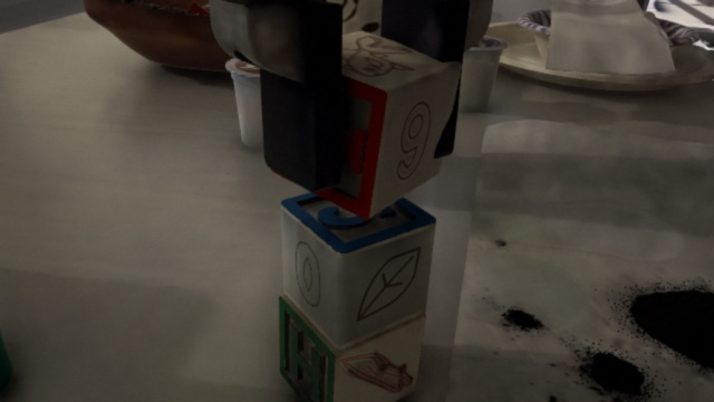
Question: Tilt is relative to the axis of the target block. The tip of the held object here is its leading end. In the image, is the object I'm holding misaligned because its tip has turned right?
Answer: No

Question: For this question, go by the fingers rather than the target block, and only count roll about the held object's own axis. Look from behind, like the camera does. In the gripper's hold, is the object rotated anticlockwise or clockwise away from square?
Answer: It's rotated anticlockwise by 14.5 degrees.

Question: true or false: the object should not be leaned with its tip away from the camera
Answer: true

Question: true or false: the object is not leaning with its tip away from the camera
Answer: false

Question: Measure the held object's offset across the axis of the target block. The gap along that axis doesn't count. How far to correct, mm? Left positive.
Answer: -0.7 mm

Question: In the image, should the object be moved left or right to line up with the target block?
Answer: Right

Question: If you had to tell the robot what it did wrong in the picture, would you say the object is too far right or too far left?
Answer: I'd say it's too far left.

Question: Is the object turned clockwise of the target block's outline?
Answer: No.

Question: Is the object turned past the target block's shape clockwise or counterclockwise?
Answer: counterclockwise

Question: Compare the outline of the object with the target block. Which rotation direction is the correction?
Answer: Clockwise
